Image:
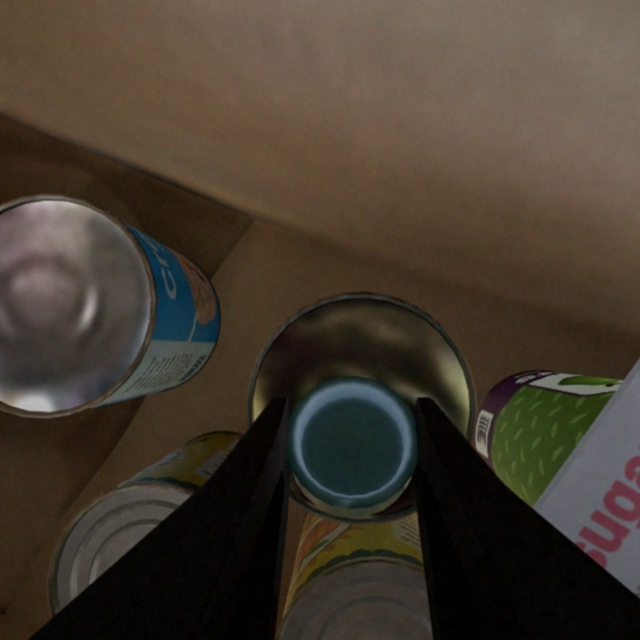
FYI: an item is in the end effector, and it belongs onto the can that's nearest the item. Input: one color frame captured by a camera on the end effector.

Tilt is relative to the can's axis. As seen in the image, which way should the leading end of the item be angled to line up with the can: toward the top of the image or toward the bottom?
top
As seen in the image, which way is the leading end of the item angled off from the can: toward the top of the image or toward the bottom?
bottom
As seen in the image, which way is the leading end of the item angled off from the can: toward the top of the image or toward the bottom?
bottom
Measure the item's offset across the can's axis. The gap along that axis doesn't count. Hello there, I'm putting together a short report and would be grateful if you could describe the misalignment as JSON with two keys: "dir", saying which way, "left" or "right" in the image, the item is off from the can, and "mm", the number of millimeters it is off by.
{"dir": "left", "mm": 2.4}
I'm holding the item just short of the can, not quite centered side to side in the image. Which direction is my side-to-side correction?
Rightward.
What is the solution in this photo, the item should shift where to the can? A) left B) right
B
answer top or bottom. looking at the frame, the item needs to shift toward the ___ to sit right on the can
top
